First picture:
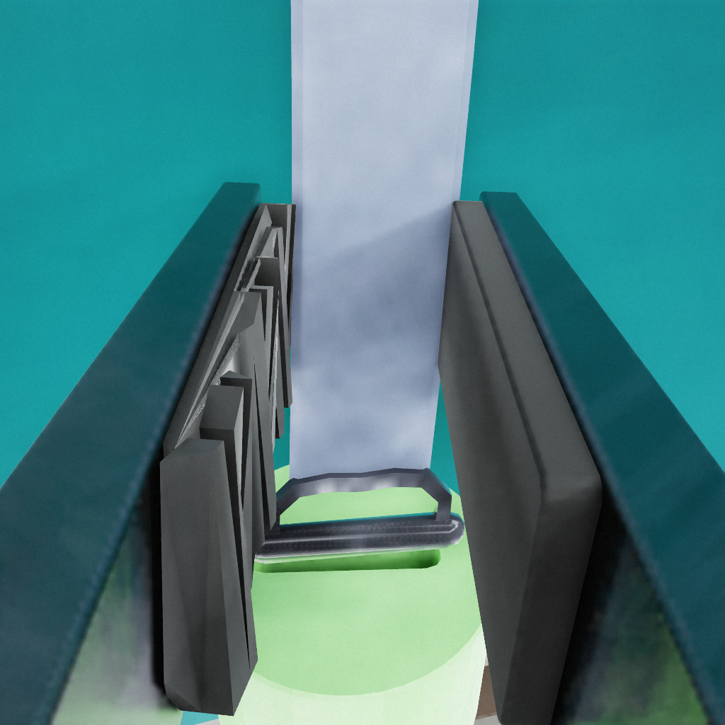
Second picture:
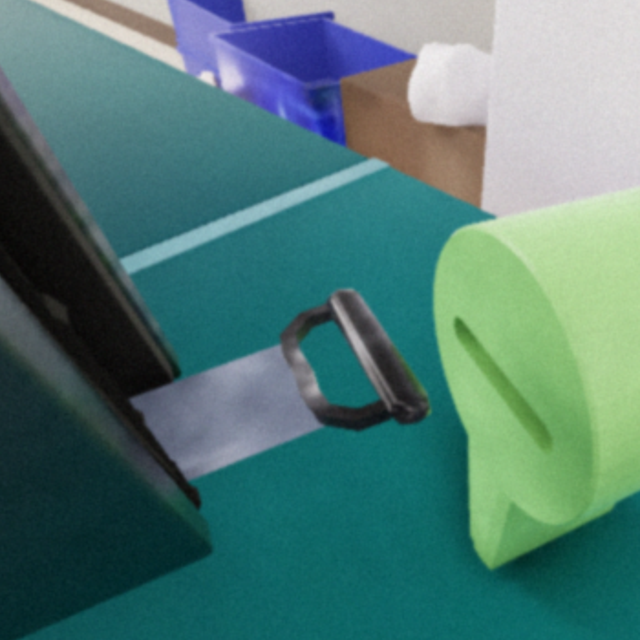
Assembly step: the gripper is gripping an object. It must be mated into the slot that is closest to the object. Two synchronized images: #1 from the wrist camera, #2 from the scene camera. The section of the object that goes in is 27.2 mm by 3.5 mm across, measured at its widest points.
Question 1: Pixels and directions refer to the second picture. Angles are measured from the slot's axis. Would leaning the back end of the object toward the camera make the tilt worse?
No
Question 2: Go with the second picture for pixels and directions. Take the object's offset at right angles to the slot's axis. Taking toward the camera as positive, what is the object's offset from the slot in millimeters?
8.0 mm
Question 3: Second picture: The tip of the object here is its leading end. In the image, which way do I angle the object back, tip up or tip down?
Tip down
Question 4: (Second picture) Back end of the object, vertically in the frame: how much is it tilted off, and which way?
6°, down
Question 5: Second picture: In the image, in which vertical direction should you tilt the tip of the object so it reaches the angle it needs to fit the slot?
Down
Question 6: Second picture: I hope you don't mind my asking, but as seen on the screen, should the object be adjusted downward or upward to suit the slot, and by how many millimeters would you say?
Downward, 9.3 mm
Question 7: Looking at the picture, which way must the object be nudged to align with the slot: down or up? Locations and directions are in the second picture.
Down
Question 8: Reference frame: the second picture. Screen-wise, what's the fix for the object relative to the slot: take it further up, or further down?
Take it further down on the screen.
